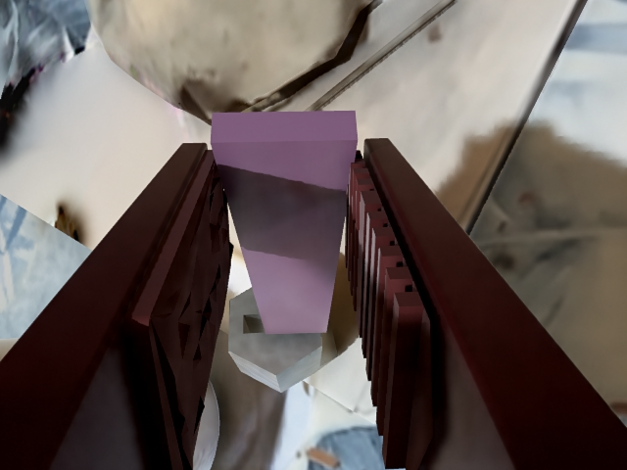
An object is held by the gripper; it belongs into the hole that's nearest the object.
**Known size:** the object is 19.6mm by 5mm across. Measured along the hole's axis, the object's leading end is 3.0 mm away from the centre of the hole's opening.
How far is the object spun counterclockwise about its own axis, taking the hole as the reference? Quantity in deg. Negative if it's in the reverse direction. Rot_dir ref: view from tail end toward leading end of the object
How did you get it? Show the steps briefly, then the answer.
Across its leading end, its midline runs from (265, 326) to (326, 324)
Matched to the hole, that would run from (265, 327) to (326, 324)
So it's rolled about 1° clockwise
So: -1
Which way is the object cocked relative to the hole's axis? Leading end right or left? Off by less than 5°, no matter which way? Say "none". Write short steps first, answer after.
Leading end at (295, 325)
50 mm back along its center line: (292, 268)
If it were straight, that would be at (292, 267)
The difference has a component of 0.2 px right
At about 4.32 px/mm, that's 0.2 / 4.32 = 0.0 mm
Its tail end leans asin(0.0 / 50) = 0° that way
So: none
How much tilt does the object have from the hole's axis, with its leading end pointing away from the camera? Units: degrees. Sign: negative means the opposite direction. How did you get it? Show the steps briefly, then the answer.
Leading end at (295, 325)
50 mm back along its center line: (292, 268)
If it were straight, that would be at (292, 267)
The difference has a component of 1.5 px toward the camera
At about 4.01 px/mm, that's 1.5 / 4.01 = 0.4 mm
Its tail end leans asin(0.4 / 50) = 0° that way
So: 0
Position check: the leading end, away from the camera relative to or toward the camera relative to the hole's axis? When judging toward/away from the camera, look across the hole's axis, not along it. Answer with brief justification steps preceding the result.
Leading end at (295, 325), hole at (274, 322)
Gap along the axis ≈ 3.0 mm
Pushed straight in, it lands at (296, 328)
Its miss has a component of 8.8 px toward the camera
Scale that way ≈ 2.96 px/mm
Offset = 8.8 / 2.96 = 3.0 mm
So: Toward
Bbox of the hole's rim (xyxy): [243, 311, 306, 333]
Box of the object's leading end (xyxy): [265, 317, 326, 334]
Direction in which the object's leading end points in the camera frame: [-0.02, 0.43, 0.90]
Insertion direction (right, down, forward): [-0.01, 0.44, 0.90]
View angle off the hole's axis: 16°
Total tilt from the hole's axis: 0°
